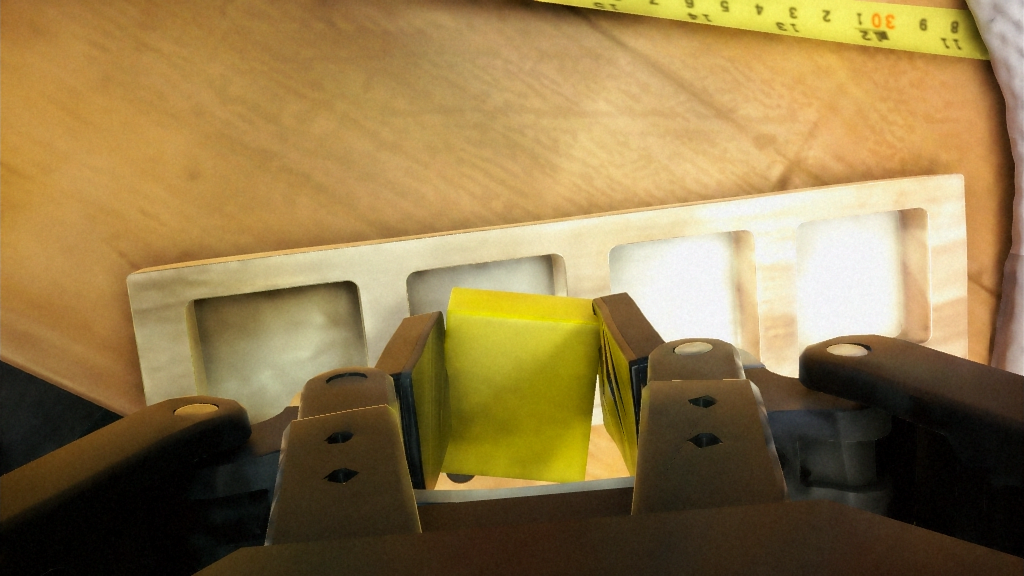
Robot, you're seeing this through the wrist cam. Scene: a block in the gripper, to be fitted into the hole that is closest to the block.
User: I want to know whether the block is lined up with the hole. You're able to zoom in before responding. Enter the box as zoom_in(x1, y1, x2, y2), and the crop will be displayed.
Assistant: zoom_in(300, 210, 660, 570)
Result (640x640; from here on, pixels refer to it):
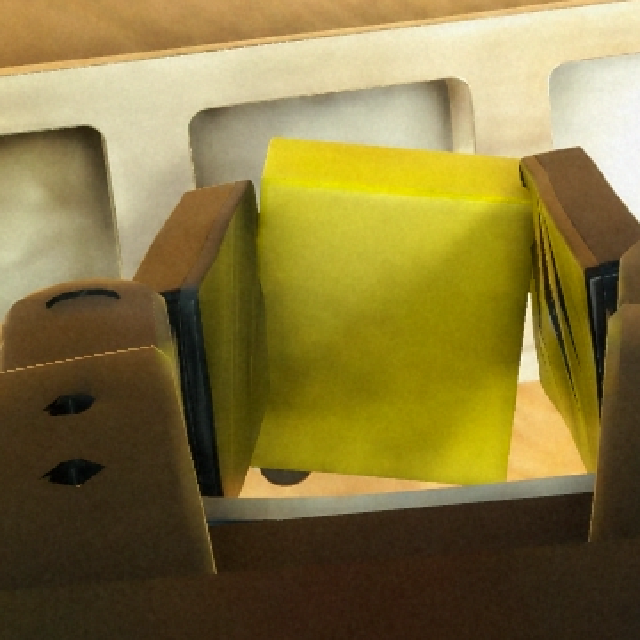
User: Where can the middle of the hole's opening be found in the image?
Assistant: (344, 228)
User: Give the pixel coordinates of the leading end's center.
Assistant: (385, 283)
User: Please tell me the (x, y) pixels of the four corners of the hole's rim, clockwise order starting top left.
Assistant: (184, 111), (467, 73), (493, 338), (220, 383)
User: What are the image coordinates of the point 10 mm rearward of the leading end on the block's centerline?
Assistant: (386, 319)
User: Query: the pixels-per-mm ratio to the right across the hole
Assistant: 7.1
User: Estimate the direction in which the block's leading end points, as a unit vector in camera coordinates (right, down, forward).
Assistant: [0.00, -0.28, 0.96]
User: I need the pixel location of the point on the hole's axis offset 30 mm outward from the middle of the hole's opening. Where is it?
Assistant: (388, 279)
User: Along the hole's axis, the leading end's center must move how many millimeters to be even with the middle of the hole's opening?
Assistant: 39.5 mm
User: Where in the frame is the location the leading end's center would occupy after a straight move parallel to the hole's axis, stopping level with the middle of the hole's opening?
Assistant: (328, 214)
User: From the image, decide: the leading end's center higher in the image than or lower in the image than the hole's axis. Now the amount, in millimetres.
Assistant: 2.0 mm higher
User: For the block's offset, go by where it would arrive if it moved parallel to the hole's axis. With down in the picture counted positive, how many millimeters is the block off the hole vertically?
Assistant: -2.0 mm
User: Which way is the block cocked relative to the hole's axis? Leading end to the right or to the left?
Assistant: right
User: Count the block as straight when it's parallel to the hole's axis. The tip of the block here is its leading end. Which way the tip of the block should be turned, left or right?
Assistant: It should be turned to the left.
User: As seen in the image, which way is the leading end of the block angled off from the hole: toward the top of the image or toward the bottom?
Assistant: top
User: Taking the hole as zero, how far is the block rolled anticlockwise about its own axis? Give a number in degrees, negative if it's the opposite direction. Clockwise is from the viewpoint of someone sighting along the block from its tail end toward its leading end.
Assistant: -11
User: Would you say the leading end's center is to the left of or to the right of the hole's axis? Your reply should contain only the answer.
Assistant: left
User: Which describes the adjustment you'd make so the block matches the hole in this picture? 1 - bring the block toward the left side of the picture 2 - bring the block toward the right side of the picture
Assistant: 2
